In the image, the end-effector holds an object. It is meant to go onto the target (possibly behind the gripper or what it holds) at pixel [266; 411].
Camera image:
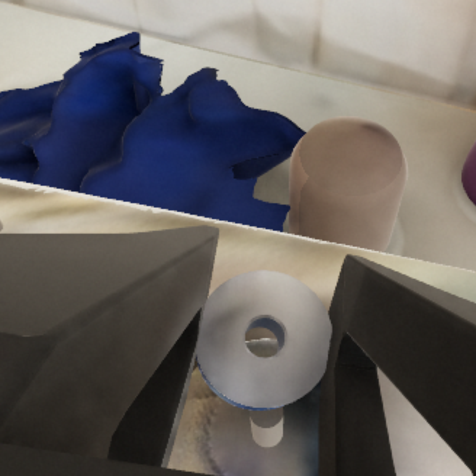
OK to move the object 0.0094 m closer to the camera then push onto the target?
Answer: Not yet. Tilt the object's upper end 6.0° left and 15.9° farther from the camera, pivoting on its leading end. Then make that move, and guide it straight on.
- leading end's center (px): x=259, y=345
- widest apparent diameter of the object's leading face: 128 px
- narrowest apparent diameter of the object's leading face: 126 px
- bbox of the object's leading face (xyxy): [194, 283, 322, 410]
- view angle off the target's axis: 17.8°
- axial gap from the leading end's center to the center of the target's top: 0.0057 m
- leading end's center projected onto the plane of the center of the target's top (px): x=260, y=358
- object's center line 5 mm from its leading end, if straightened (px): x=258, y=332
